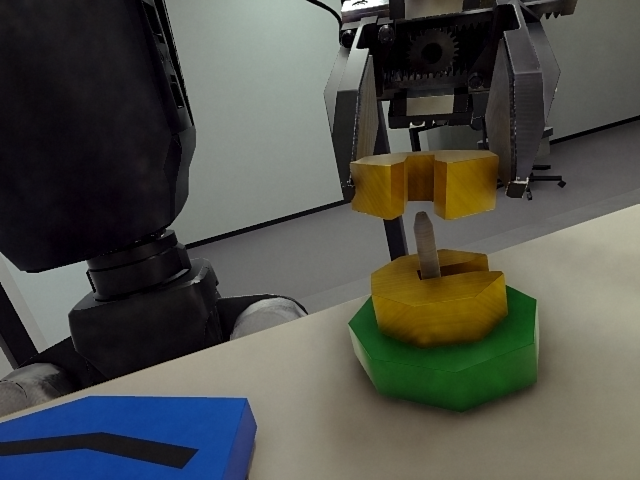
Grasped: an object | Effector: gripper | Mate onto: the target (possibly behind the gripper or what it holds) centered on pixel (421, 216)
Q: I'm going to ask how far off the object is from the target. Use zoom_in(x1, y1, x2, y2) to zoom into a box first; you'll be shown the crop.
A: zoom_in(290, 70, 540, 320)
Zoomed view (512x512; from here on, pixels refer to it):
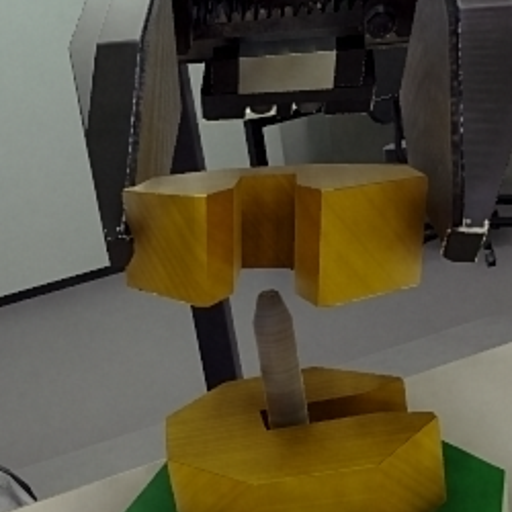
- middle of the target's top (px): (268, 299)
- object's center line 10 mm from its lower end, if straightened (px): (254, 201)
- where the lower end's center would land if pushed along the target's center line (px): (270, 298)
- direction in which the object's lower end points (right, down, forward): [0.07, 0.95, 0.30]
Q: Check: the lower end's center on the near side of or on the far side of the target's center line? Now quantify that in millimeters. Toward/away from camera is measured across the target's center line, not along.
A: 0 mm
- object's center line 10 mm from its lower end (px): (267, 200)
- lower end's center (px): (266, 273)
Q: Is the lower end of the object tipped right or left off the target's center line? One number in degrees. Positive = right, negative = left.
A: -9
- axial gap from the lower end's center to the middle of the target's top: 4 mm
